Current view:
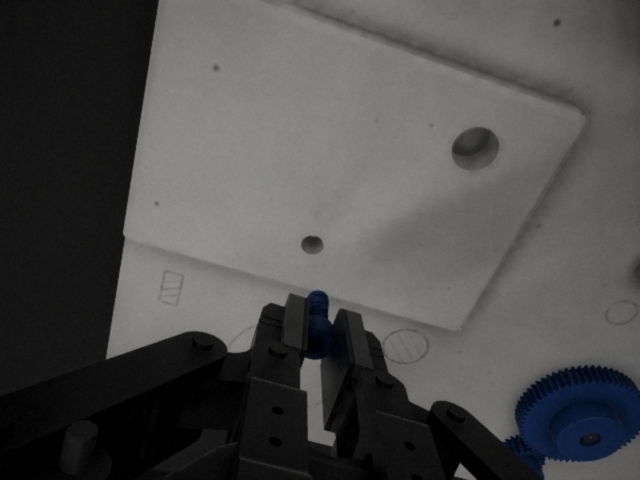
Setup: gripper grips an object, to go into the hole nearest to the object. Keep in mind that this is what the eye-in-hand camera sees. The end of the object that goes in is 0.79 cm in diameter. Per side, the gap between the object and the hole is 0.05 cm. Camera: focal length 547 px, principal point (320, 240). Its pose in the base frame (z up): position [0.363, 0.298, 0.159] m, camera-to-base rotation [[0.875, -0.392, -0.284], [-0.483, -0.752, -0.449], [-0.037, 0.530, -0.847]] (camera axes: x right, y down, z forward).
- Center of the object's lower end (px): (318, 299)
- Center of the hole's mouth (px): (312, 245)
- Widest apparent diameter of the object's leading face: 22 px
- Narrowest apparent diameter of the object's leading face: 19 px
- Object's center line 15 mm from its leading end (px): (316, 322)
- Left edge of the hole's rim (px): (301, 244)
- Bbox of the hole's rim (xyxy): [301, 235, 323, 254]
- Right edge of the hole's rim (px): (323, 246)
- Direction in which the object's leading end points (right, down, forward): [0.04, -0.41, 0.91]
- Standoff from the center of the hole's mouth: 31.0 mm
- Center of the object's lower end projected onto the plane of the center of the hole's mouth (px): (321, 252)
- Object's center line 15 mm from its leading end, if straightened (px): (316, 327)
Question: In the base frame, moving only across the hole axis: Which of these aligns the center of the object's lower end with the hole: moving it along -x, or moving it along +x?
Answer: -x
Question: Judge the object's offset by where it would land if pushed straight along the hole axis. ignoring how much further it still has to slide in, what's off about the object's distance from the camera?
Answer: it's too far
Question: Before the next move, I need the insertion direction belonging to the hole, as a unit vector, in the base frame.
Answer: [0.00, 0.00, -1.00]
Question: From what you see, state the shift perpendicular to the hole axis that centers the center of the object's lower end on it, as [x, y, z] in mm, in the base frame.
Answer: [-1.4, 4.9, 0.0]
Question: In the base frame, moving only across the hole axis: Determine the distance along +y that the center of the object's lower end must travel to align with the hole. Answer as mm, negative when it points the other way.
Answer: 4.9
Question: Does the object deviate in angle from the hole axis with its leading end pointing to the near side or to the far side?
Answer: Far side
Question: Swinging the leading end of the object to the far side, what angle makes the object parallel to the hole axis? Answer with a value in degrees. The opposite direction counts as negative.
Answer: -8
